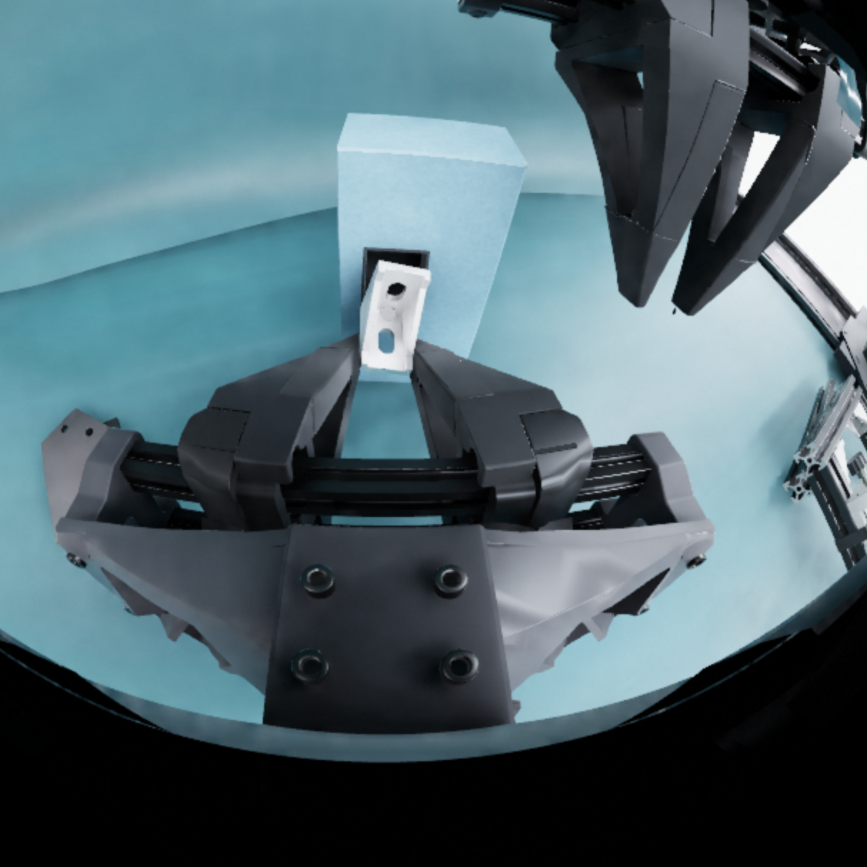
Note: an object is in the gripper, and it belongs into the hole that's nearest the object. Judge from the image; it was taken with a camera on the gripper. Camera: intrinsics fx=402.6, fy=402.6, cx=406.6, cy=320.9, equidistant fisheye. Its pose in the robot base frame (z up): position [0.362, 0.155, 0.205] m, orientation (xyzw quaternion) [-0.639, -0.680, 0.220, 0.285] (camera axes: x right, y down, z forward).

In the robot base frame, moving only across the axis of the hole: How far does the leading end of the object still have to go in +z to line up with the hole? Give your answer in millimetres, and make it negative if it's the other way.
-2.6
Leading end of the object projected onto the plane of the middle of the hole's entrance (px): (394, 278)
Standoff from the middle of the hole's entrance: 5.9 mm
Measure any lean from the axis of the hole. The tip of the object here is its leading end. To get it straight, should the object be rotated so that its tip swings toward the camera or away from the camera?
Away from the camera
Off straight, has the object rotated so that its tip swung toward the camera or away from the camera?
Toward the camera
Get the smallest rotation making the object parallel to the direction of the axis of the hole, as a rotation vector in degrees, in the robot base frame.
[0, -8, -1]
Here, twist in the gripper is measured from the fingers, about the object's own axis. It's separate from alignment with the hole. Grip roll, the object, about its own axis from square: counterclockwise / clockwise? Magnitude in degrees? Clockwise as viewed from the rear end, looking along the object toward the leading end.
14° clockwise
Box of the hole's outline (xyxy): [363, 250, 428, 312]
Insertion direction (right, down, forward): [-0.02, -0.75, 0.67]
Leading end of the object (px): (394, 289)
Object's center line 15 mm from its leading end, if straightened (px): (394, 319)
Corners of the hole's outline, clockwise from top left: (364, 250), (428, 253), (419, 312), (363, 309)
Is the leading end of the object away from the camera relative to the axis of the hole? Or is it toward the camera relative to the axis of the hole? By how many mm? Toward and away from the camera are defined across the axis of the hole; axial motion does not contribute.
2.6 mm toward
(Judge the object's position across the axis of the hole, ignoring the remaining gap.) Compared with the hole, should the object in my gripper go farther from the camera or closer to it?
It should go farther from the camera.
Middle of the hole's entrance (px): (393, 283)
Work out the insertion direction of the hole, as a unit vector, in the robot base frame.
[-1.00, -0.04, 0.00]
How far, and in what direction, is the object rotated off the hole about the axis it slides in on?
11 degrees clockwise
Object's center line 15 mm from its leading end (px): (394, 322)
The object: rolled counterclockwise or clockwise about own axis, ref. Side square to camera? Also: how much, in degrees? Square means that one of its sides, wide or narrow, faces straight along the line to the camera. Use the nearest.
15° clockwise
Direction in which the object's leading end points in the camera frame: [-0.02, -0.83, 0.56]
